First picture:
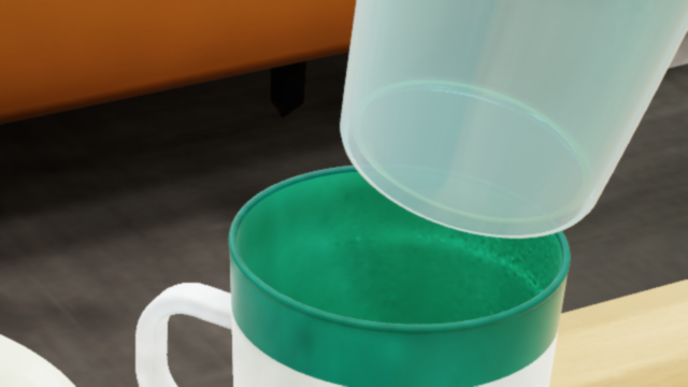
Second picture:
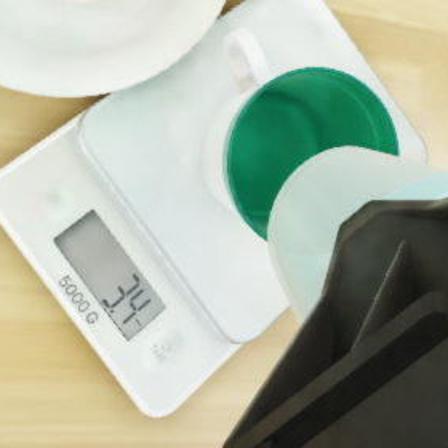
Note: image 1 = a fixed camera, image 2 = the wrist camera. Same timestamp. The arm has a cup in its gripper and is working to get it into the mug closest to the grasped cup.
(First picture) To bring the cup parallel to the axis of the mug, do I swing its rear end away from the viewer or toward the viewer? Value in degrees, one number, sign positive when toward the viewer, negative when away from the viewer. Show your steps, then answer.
If it were straight, the cup would be seen about 64° from end-on
It's seen about 59° from end-on
Its rear end leans 64 - 59 = 5° toward the viewer, so its leading end points away from the viewer
=> -5

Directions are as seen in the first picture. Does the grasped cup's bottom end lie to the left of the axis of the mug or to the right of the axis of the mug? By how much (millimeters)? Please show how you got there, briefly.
Leading end at [467, 160], mug at [399, 240]
Gap along the axis ≈ 29.0 mm
Pushed straight in, it lands at [458, 282]
Its miss has a component of 61.4 px to the right
Scale that way ≈ 4.64 px/mm
Offset = 61.4 / 4.64 = 13.2 mm
=> 13.2 mm right

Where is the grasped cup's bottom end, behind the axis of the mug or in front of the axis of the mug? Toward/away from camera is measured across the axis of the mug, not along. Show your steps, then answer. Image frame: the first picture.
The first picture: leading end at [467, 160], mug at [399, 240]
The second picture: leading end at [338, 221], mug at [318, 157]
Let g be the gap along the axis, d the offset away from the first picture's camera, and s the offset to the right in the first picture
s ≈ 13.2 mm
In the first picture it looks 17.4 mm out along the axis: 0.88 g + 0.47 d - 0.01 s = 17.4
In the second picture it looks 21.3 mm across the axis (down is positive): -0.81 d + 0.58 s = 21.3
Solving: g = 28.9 mm, d = -16.8 mm
=> In front

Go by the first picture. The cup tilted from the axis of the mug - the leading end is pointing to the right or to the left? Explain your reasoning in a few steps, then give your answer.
Leading end at [467, 160]
30 mm back along its center line: [507, 39]
If it were straight, that would be at [478, 28]
The difference has a component of 29.8 px to the right
At about 4.98 px/mm, that's 29.8 / 4.98 = 6.0 mm
Its rear end leans asin(6.0 / 30) = 12° that way, so its leading end points to the left
=> Left
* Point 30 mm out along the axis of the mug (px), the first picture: [407, 117]
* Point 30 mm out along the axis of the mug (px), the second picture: [344, 161]
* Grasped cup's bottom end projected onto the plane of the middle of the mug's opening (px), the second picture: [313, 212]

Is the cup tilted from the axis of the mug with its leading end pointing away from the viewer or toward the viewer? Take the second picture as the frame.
Toward

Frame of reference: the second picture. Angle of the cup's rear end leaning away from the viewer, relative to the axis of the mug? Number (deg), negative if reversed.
7
